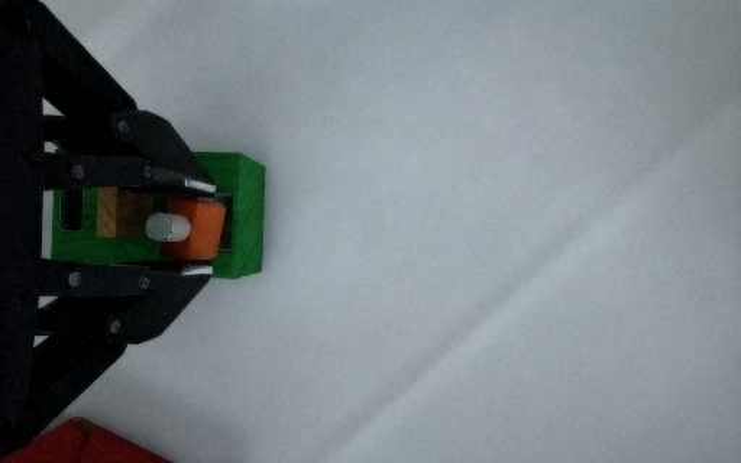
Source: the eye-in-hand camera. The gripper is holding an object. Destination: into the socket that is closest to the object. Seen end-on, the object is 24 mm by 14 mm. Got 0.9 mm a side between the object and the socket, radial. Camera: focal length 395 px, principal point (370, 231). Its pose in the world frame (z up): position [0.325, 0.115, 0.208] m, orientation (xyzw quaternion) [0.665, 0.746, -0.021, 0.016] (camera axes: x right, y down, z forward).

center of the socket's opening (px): (212, 221)
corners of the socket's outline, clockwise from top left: (195, 191), (232, 192), (230, 251), (193, 250)
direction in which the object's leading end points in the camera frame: [0.06, 0.01, 1.00]
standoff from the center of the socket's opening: 4 mm
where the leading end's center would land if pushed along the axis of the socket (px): (212, 229)
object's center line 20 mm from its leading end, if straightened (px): (183, 228)
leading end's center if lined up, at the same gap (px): (208, 221)
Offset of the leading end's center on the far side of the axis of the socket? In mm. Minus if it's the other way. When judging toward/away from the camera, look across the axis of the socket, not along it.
0
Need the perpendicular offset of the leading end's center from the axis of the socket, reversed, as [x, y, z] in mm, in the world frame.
[-3.5, 0.0, 0.0]
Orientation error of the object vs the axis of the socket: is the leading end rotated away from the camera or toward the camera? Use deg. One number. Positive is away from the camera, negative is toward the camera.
0
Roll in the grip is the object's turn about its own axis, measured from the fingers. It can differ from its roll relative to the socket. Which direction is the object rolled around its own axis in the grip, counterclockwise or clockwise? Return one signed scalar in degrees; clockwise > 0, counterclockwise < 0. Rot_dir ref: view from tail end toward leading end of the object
+10
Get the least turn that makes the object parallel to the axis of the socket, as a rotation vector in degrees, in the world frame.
[0, 0, 0]
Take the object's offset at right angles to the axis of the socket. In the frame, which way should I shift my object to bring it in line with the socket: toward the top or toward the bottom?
top
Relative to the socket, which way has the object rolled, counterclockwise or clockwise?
clockwise
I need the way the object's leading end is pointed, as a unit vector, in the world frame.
[0.00, 0.01, -1.00]
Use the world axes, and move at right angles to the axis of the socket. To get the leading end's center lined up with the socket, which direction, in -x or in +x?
-x
